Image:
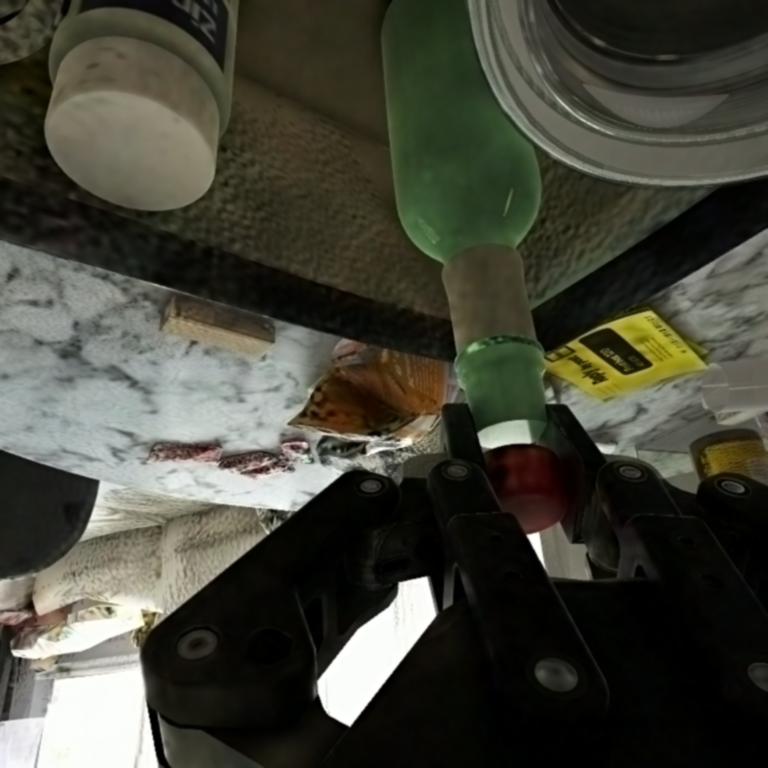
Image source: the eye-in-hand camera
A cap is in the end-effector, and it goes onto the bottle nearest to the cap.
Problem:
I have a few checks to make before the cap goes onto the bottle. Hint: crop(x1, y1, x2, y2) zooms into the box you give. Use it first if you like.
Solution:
crop(410, 360, 630, 580)
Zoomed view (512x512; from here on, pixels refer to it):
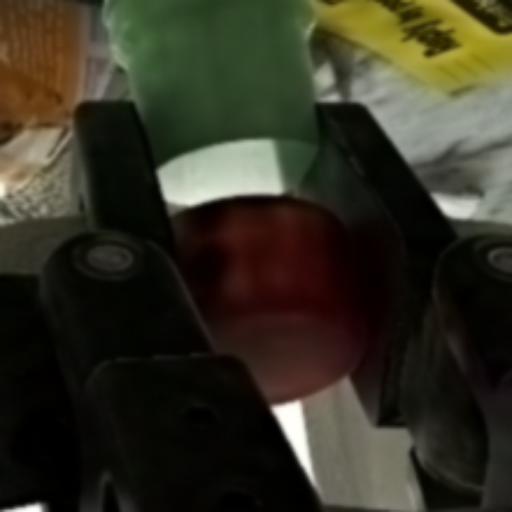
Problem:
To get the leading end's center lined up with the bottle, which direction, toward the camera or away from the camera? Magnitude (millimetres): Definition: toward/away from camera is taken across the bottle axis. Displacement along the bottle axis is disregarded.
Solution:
8.8 mm away
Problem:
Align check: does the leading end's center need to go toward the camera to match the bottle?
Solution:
no
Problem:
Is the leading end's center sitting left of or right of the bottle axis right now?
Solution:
left
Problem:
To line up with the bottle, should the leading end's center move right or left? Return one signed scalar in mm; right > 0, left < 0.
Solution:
1.4
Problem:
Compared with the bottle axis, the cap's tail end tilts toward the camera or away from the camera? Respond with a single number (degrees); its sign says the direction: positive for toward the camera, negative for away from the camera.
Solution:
15
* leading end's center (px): [237, 254]
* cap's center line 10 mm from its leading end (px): [252, 334]
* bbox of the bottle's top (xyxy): [146, 138, 329, 206]
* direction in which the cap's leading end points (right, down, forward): [-0.01, -0.76, 0.65]
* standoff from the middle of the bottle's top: 12.4 mm
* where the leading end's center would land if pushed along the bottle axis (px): [220, 150]
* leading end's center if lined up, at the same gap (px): [254, 274]
